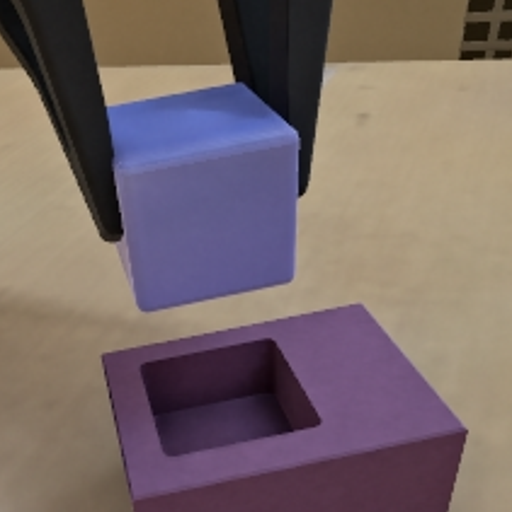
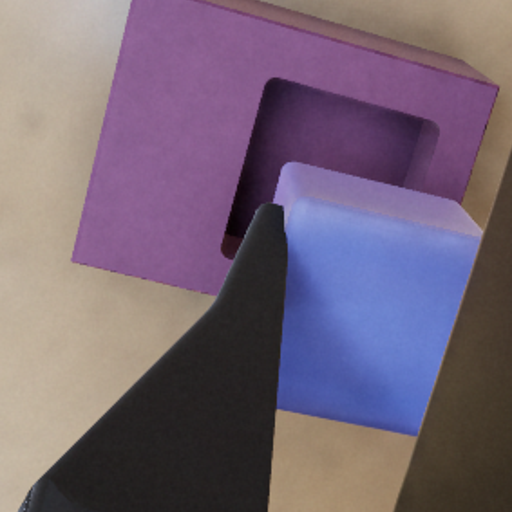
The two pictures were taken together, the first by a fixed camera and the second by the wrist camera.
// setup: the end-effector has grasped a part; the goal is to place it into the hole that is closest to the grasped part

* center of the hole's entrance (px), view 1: [223, 392]
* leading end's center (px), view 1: [198, 263]
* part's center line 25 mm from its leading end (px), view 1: [187, 124]
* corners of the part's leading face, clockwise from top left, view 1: [113, 243], [247, 217], [297, 285], [139, 318]
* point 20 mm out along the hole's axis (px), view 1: [218, 309]
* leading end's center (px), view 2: [348, 270]
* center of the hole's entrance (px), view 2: [329, 190]
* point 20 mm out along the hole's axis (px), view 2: [341, 220]
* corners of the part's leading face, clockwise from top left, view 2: [283, 157], [461, 200], [408, 375], [236, 339]
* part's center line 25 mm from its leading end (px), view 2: [369, 323]
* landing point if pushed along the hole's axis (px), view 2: [331, 223]
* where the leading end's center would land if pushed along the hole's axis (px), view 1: [208, 378]
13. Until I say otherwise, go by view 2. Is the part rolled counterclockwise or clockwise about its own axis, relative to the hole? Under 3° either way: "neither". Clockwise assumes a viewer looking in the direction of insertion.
neither
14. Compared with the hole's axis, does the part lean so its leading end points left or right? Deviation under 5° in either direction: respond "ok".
ok
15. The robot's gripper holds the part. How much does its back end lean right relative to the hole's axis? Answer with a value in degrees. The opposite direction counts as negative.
0.8
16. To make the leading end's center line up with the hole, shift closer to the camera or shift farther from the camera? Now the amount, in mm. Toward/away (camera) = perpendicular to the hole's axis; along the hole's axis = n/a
closer, 5.9 mm
